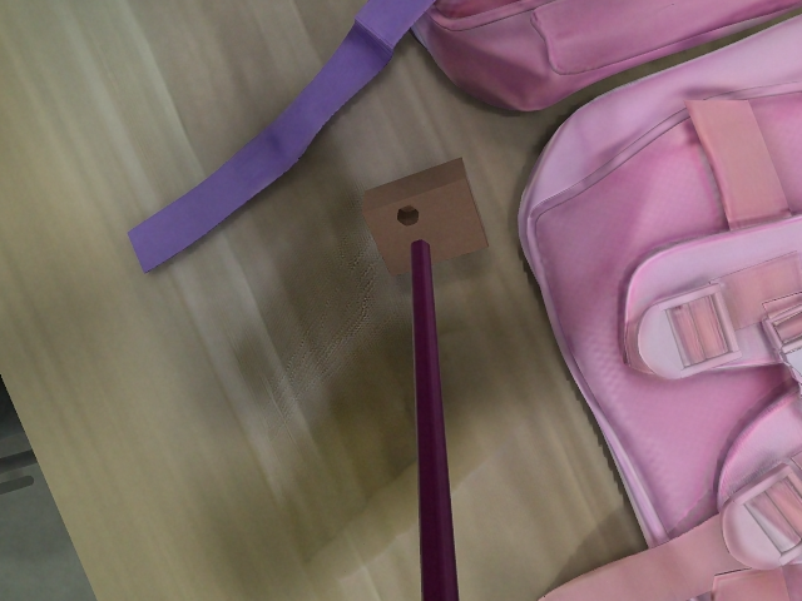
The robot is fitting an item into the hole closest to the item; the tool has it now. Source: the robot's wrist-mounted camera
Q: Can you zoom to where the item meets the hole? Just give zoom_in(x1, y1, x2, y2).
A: zoom_in(330, 160, 470, 300)
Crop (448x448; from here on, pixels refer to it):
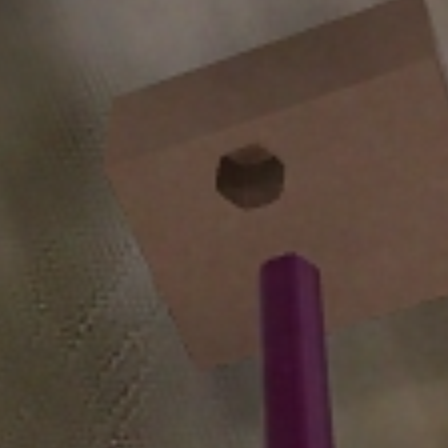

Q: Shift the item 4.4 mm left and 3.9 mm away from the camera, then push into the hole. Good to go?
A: Not yet. Tilt the item's back end 4° towards the camera, pivoting on its leading end. Then make that move, and guide it straight in.

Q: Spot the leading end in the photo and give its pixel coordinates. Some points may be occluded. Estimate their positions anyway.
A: [287, 278]

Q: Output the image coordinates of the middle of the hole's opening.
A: [250, 177]

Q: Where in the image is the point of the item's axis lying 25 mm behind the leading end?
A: [295, 405]

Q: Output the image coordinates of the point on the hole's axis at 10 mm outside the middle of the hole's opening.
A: [251, 212]

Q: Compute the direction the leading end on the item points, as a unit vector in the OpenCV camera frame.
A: [-0.01, -0.65, 0.76]

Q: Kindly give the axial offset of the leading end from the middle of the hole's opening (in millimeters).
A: 34.2 mm

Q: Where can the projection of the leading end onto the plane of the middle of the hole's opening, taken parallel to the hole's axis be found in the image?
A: [281, 151]

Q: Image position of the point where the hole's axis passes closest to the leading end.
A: [252, 306]

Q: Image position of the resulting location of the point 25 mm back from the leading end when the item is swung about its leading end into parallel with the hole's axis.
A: [293, 392]
